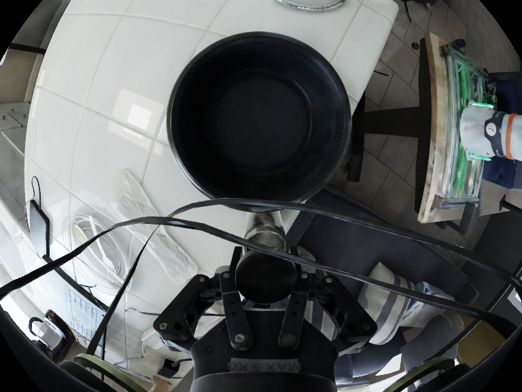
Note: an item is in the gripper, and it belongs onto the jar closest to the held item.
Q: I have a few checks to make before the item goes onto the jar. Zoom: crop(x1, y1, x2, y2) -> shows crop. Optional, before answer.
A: crop(210, 210, 330, 330)
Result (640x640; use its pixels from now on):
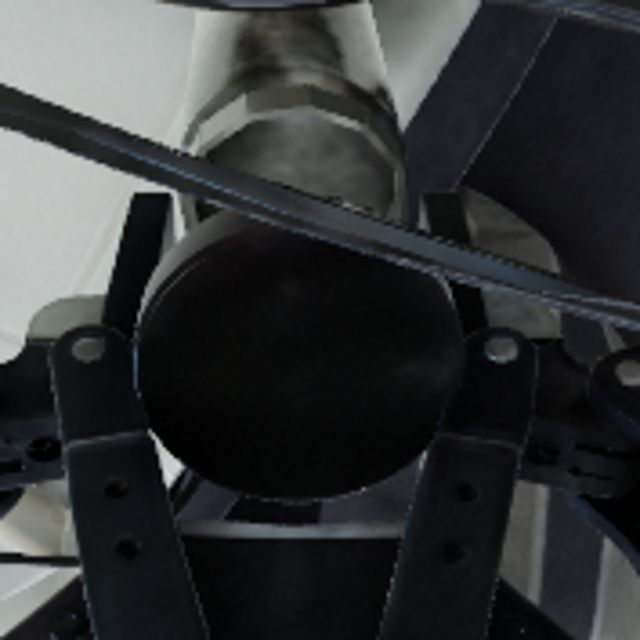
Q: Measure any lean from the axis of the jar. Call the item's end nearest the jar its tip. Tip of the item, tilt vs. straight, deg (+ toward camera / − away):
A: -10.0°
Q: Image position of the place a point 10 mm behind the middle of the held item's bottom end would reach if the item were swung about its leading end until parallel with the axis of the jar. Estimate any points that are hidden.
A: (299, 384)
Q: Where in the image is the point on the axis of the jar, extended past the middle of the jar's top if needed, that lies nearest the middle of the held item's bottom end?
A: (300, 336)
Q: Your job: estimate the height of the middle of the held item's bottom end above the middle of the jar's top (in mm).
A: 33.3
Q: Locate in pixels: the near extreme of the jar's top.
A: (289, 105)
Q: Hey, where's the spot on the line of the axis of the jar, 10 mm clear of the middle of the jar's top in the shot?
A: (295, 242)
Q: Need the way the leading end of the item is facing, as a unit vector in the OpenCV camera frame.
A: [0.00, -0.14, 0.99]
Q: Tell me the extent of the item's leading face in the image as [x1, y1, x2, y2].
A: [139, 192, 455, 461]
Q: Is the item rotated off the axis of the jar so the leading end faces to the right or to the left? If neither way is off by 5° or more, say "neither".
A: neither
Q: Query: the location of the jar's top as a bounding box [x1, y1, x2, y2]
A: [180, 107, 408, 297]
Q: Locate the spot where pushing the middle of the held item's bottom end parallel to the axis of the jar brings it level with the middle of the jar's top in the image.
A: (291, 208)
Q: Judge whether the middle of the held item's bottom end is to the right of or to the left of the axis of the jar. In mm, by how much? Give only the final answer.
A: 0.4 mm left
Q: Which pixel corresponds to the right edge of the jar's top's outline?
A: (409, 201)
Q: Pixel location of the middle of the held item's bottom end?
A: (297, 336)
